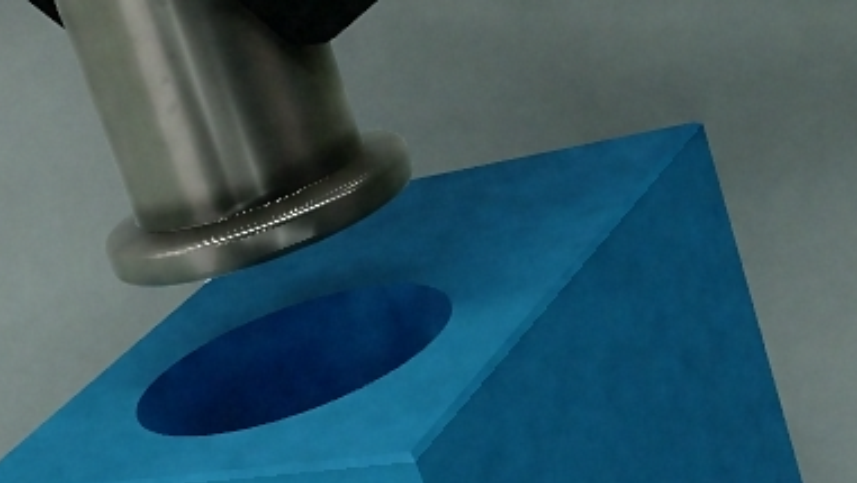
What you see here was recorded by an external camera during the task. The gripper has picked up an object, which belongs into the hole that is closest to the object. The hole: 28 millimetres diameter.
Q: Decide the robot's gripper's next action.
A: Shift the object 1.6 mm to the left and 1.0 mm toward the viewer. Then guide it straight in.

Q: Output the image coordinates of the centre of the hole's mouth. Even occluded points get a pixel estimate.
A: [291, 356]

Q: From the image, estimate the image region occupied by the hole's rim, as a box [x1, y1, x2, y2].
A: [135, 284, 451, 436]

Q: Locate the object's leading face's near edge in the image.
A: [277, 261]

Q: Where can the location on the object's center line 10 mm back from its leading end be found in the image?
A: [223, 110]

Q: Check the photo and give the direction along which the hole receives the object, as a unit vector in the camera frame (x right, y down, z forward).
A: [0.37, 0.87, 0.33]

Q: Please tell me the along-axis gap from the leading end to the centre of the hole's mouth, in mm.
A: 11.3 mm

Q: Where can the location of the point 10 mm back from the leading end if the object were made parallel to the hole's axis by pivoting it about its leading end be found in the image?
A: [221, 111]

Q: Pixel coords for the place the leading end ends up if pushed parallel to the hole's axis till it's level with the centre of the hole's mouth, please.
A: [307, 346]

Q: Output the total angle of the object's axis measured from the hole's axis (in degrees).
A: 1°
